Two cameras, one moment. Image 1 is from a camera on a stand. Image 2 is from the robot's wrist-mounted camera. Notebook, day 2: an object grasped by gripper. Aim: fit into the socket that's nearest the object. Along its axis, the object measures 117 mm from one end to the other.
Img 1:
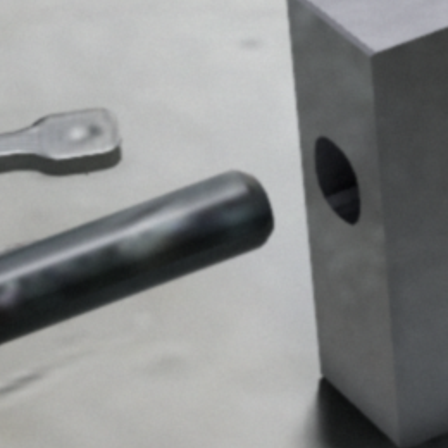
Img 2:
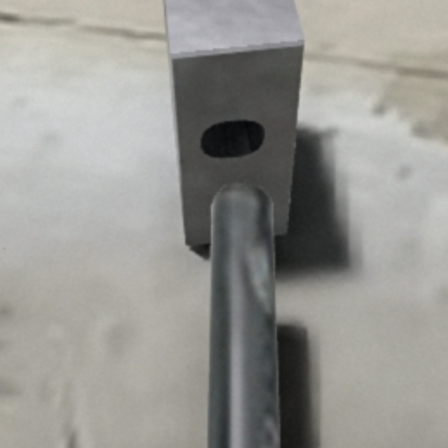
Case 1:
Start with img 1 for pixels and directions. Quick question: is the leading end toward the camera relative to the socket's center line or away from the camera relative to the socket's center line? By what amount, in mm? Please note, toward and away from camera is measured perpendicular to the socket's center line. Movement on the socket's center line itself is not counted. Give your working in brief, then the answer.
Img 1: leading end at (264, 202), socket at (337, 180)
Img 2: leading end at (241, 191), socket at (232, 139)
Let g be the gap along the axis, d the offset away from img 1's camera, and s the offset downward in img 1
s ≈ -0.6 mm
In img 1 it looks 8.5 mm out along the axis: 0.92 g + 0.4 d = 8.5
In img 2 it looks 0.1 mm across the axis (right is positive): -0.86 d + 0.5 s = 0.1
Solving: g = 9.4 mm, d = -0.5 mm
Final answer: toward, 0.5 mm
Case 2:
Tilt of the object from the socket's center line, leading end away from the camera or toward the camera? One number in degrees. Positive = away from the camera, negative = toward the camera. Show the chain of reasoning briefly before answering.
Leading end at (264, 202)
20 mm back along its center line: (99, 263)
If it were straight, that would be at (106, 261)
The difference has a component of 9.9 px away from the camera
At about 2.94 px/mm, that's 9.9 / 2.94 = 3.4 mm
Its back end leans asin(3.4 / 20) = 10° that way, so its leading end points toward the camera
Final answer: -10
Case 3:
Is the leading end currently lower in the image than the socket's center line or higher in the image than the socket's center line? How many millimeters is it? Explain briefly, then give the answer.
Leading end at (264, 202), socket at (337, 180)
Gap along the axis ≈ 9.5 mm
Pushed straight in, it lands at (336, 174)
Its miss has a component of 5.6 px up in the image
Scale that way ≈ 8.78 px/mm
Offset = 5.6 / 8.78 = 0.6 mm
Final answer: higher, 0.6 mm
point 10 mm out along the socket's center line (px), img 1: (260, 209)
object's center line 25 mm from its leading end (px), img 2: (242, 378)
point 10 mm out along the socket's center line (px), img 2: (242, 197)
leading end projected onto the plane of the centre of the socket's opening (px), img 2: (233, 136)
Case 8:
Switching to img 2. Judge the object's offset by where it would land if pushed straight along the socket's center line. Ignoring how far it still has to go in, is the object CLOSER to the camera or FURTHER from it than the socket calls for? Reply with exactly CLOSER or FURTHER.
CLOSER
